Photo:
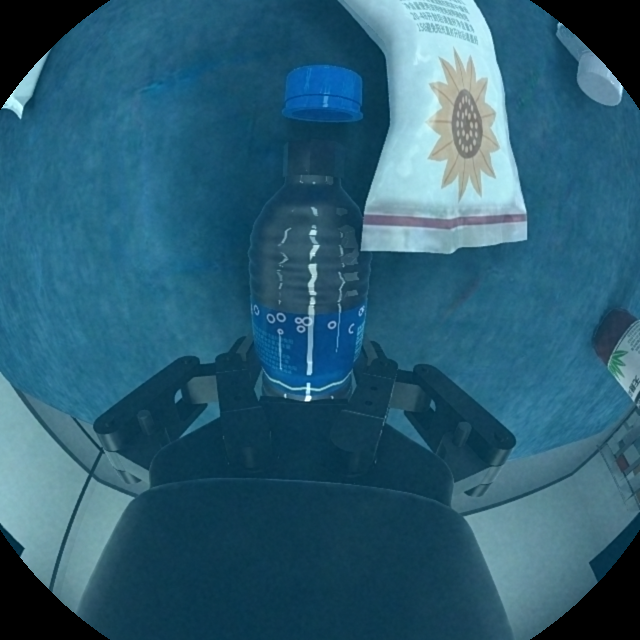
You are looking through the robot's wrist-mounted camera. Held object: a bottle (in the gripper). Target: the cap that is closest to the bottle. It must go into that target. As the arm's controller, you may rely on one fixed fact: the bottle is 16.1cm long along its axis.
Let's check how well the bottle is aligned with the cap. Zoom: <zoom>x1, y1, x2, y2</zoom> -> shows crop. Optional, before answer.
<zoom>200, 50, 470, 320</zoom>
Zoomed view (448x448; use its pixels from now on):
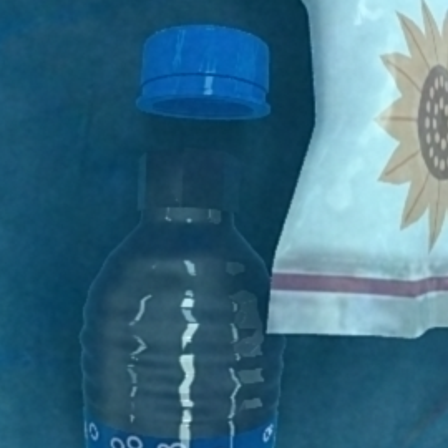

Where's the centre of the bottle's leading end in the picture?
(189, 158)

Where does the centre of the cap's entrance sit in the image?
(203, 108)

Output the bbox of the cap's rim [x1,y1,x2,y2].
[151, 97, 254, 117]

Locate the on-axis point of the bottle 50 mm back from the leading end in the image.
(182, 340)

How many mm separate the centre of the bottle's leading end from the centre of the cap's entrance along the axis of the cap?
13.2 mm

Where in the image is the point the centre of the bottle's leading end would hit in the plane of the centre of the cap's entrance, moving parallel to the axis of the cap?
(192, 111)

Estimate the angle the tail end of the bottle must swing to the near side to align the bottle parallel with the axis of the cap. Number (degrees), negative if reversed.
-7

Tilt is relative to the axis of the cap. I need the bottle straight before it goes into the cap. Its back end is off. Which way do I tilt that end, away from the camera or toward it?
Away from the camera.

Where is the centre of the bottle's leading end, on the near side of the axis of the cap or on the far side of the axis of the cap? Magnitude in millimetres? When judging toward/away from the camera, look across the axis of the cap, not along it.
Hard to tell from this view: probably between 1.0 mm to the far side and 11.0 mm to the far side. I'd look again from closer, or from another side.

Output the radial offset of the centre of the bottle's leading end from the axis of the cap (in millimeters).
5.1 mm
